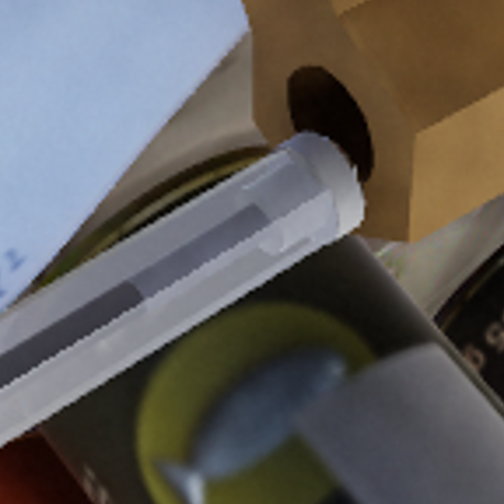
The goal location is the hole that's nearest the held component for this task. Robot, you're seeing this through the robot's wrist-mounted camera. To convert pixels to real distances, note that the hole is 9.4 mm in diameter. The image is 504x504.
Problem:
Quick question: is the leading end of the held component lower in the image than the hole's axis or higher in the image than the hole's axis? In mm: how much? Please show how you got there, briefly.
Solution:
Leading end at (334, 176), hole at (329, 126)
Gap along the axis ≈ 0.6 mm
Pushed straight in, it lands at (341, 172)
Its miss has a component of 45.9 px toward the bottom of the picture
Scale that way ≈ 14.13 px/mm
Offset = 45.9 / 14.13 = 3.2 mm
So: lower, 3.2 mm
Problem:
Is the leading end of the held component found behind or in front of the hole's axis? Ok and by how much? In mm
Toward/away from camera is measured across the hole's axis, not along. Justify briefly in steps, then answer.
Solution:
Leading end at (334, 176), hole at (329, 126)
Gap along the axis ≈ 0.6 mm
Pushed straight in, it lands at (341, 172)
Its miss has a component of 11.3 px away from the viewer
Scale that way ≈ 7.17 px/mm
Offset = 11.3 / 7.17 = 1.6 mm
So: behind, 1.6 mm
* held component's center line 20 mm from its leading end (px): (110, 312)
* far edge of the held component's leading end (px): (311, 187)
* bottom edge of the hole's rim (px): (361, 187)
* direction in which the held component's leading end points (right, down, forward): [0.76, -0.47, 0.44]
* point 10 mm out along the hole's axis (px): (217, 185)
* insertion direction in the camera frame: [0.78, -0.43, 0.46]
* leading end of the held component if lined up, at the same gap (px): (323, 130)
